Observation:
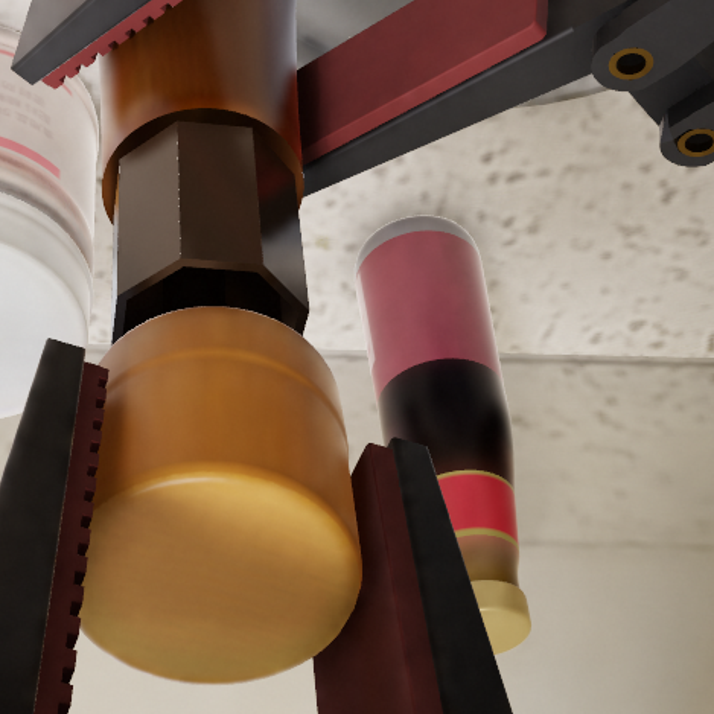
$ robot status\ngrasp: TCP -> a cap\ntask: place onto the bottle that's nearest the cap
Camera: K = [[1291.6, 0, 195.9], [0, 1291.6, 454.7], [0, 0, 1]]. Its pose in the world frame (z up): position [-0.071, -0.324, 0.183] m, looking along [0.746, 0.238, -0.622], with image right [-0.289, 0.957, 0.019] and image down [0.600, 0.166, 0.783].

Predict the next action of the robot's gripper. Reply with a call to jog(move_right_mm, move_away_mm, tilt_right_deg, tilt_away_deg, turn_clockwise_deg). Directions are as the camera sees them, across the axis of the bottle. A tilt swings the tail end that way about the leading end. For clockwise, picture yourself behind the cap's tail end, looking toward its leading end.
jog(-0.3, 2.0, 2, 13, 0)
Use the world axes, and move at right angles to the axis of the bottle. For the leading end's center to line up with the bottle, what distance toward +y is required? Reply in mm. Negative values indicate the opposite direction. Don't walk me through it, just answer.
0
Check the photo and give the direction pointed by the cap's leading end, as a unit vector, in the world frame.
[0.20, 0.10, -0.98]
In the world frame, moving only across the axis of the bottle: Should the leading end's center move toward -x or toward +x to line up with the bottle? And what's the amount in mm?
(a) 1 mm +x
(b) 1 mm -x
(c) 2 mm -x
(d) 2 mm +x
d
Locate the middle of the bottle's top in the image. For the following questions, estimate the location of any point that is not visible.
[208, 332]
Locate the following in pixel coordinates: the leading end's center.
[212, 412]
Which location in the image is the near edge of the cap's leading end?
[210, 304]
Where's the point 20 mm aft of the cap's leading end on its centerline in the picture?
[211, 515]
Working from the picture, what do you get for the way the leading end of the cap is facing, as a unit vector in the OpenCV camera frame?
[0.02, -0.63, 0.78]
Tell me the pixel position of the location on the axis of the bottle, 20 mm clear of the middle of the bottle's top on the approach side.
[211, 445]
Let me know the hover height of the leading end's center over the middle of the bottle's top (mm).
16
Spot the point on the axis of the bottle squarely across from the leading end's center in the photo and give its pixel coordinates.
[211, 422]
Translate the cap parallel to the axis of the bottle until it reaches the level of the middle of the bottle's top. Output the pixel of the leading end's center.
[209, 322]
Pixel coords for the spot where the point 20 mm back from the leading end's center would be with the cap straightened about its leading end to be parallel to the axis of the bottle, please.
[217, 539]
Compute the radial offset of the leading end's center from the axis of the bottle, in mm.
2
